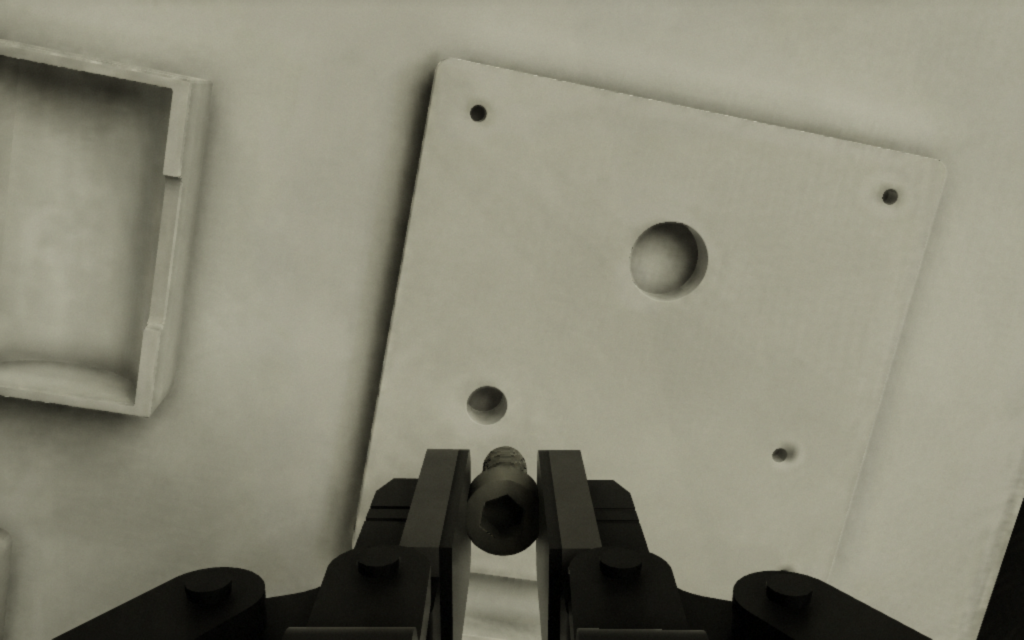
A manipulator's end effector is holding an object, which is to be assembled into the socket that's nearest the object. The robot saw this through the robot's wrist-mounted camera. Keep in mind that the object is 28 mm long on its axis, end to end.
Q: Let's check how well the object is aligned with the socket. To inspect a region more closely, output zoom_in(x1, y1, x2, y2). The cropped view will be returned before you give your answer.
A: zoom_in(350, 310, 610, 570)
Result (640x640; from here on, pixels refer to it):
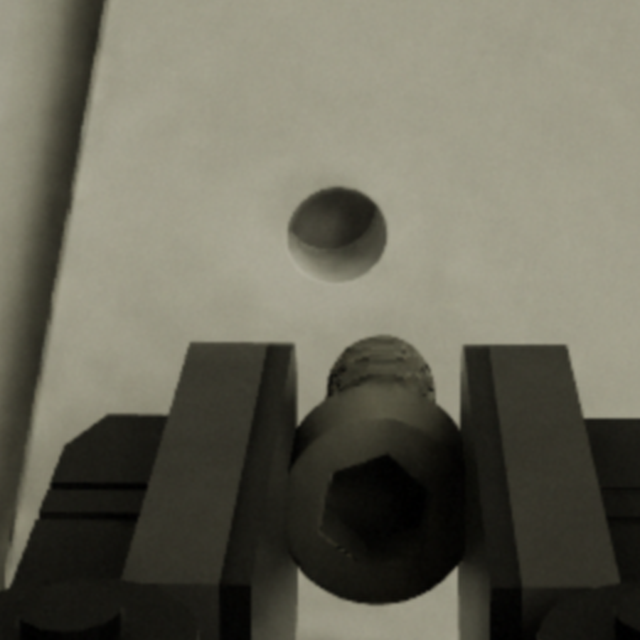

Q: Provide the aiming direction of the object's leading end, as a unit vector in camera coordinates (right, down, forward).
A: [0.00, -0.13, 0.99]

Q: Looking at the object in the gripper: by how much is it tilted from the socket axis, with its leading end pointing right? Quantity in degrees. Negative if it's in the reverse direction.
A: +4.5

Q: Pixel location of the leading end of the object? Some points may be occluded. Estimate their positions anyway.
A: (381, 387)

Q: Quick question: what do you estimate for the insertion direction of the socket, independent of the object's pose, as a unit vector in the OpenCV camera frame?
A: [-0.10, -0.23, 0.97]

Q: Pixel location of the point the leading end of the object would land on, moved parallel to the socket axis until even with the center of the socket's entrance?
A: (344, 239)

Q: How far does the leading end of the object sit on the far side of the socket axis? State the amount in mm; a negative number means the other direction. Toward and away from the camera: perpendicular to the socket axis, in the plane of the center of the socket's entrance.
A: 0

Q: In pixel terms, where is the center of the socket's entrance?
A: (336, 236)

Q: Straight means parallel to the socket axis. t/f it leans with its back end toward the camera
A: true

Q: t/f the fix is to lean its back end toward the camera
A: false

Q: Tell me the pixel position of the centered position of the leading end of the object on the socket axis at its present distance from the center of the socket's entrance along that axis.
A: (372, 383)

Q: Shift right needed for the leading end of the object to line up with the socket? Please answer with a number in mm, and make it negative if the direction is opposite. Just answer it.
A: -1

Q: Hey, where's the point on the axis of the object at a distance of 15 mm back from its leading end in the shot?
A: (379, 450)
